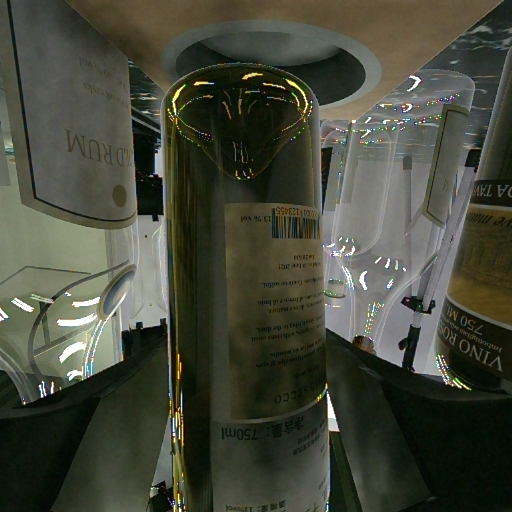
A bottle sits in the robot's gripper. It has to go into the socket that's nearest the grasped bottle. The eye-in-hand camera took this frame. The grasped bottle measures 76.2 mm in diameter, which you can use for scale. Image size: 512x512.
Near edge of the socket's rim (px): (279, 32)
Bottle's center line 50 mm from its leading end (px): (243, 212)
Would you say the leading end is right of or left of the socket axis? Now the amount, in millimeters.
Left, 12.6 mm
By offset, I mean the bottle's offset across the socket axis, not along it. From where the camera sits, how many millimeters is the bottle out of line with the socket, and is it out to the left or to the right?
12.6 mm, to the left
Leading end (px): (240, 112)
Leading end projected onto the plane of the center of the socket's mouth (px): (241, 92)
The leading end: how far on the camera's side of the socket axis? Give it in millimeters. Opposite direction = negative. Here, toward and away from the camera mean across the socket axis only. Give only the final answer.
-14.8
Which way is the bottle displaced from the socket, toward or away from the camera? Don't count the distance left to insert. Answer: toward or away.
away
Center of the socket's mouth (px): (269, 82)
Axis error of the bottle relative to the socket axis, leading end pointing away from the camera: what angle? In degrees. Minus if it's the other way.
15
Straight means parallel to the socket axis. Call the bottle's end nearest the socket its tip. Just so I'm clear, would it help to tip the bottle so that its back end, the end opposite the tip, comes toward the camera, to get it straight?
No
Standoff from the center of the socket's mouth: 9.0 mm
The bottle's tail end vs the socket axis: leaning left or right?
Right
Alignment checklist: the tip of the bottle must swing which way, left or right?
right
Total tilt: 15°
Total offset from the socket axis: 19.5 mm
